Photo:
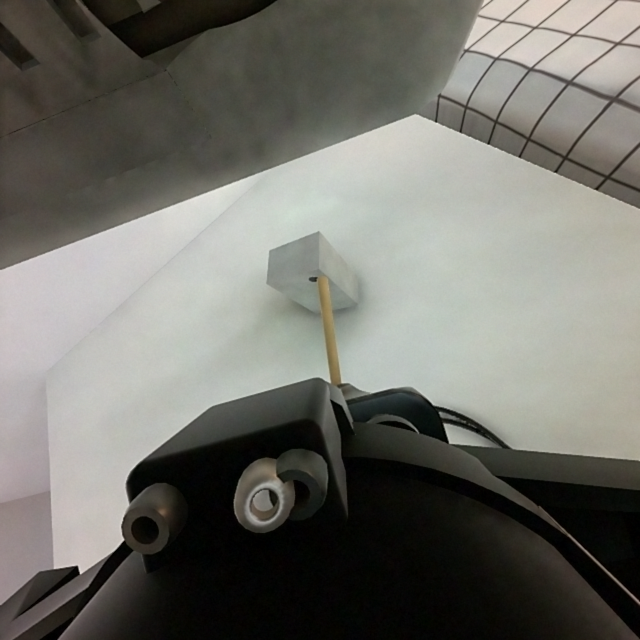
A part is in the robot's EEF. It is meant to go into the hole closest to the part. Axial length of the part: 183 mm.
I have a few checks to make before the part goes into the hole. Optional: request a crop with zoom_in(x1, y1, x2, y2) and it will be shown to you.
zoom_in(280, 250, 380, 350)
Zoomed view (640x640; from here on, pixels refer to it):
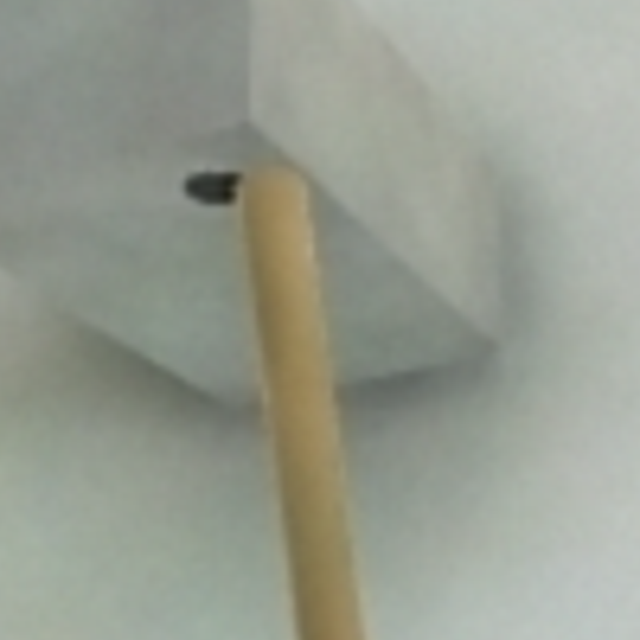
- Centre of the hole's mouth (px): [217, 187]
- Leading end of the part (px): [269, 185]
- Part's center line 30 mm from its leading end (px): [308, 472]
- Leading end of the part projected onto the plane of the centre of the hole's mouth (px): [269, 124]
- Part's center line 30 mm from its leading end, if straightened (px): [269, 476]

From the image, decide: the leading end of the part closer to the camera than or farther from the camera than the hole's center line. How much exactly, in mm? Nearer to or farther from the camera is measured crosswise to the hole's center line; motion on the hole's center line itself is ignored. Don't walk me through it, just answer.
Closer, 13.1 mm

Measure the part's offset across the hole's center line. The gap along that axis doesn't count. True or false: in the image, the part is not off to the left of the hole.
True

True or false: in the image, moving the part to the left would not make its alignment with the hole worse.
True

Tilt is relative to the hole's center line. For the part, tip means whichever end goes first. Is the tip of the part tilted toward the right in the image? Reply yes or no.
no

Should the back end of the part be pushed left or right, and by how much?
Left, 6.8°
